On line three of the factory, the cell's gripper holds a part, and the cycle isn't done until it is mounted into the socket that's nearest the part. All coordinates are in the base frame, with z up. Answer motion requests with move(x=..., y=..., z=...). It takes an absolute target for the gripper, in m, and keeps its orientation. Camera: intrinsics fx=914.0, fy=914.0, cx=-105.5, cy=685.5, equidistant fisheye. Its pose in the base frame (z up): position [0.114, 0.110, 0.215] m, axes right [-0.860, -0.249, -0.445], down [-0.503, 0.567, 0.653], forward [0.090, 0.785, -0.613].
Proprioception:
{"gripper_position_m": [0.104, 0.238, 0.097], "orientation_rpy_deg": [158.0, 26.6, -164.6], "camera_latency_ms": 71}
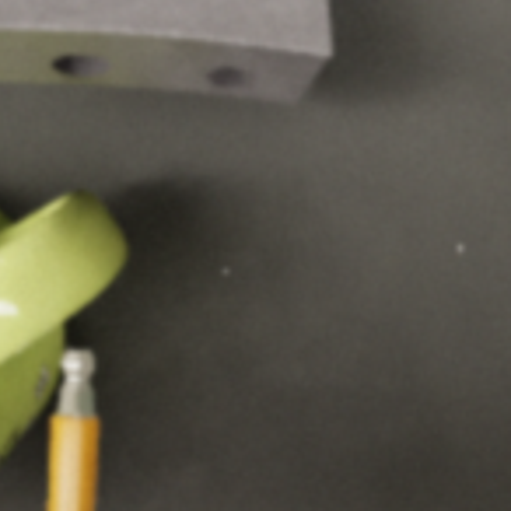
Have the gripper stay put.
move(x=0.104, y=0.238, z=0.097)
